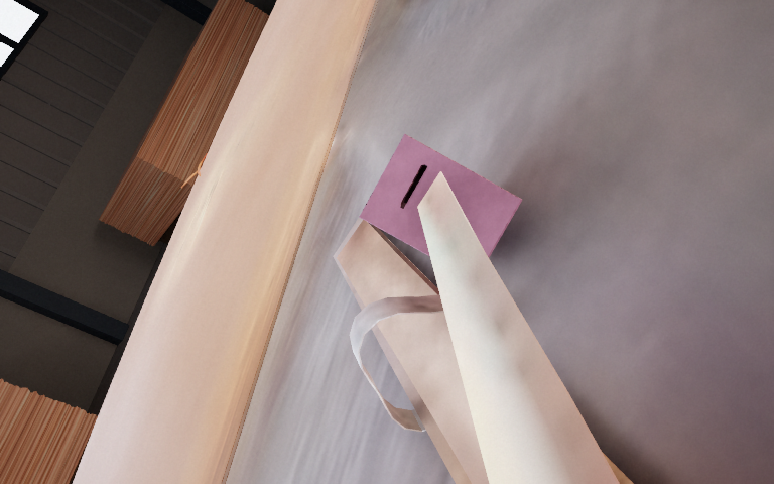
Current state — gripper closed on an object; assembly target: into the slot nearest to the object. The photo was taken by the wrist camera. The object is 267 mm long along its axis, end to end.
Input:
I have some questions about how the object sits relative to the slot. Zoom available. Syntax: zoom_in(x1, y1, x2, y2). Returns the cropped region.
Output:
zoom_in(360, 140, 490, 270)
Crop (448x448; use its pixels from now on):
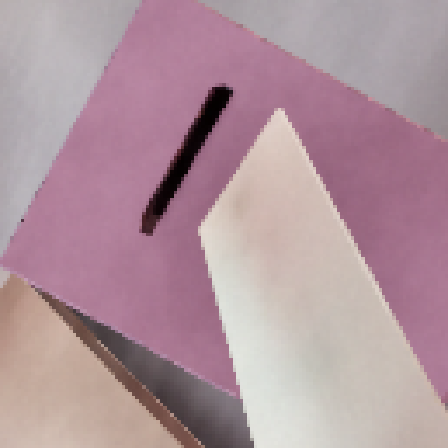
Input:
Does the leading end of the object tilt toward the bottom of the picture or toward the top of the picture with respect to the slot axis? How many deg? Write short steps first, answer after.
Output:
Leading end at [240, 170]
30 mm back along its center line: [295, 313]
If it were straight, that would be at [242, 181]
The difference has a component of 133.0 px toward the bottom of the picture
At about 14.29 px/mm, that's 133.0 / 14.29 = 9.3 mm
Its tail end leans asin(9.3 / 30) = 18° that way, so its leading end points toward the top of the picture
So: 18° up
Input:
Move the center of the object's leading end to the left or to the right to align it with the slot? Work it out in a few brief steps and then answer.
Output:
Leading end at [240, 170], slot at [183, 158]
Gap along the axis ≈ 14.4 mm
Pushed straight in, it lands at [240, 166]
Its miss has a component of 57.3 px to the right
Scale that way ≈ 11.44 px/mm
Offset = 57.3 / 11.44 = 5.0 mm
So: Left
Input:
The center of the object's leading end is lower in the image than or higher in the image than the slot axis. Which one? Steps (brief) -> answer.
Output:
Leading end at [240, 170], slot at [183, 158]
Gap along the axis ≈ 14.4 mm
Pushed straight in, it lands at [240, 166]
Its miss has a component of 7.1 px toward the bottom of the picture
Scale that way ≈ 11.46 px/mm
Offset = 7.1 / 11.46 = 0.6 mm
So: Lower
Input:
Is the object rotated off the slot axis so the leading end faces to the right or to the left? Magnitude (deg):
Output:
7° left
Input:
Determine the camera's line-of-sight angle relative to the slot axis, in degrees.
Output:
2
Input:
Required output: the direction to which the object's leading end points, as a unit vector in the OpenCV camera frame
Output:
[-0.07, -0.40, 0.91]
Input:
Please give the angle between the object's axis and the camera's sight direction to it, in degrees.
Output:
21
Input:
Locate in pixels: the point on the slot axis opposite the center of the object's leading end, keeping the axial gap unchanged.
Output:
[179, 162]
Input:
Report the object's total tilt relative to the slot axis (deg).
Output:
20
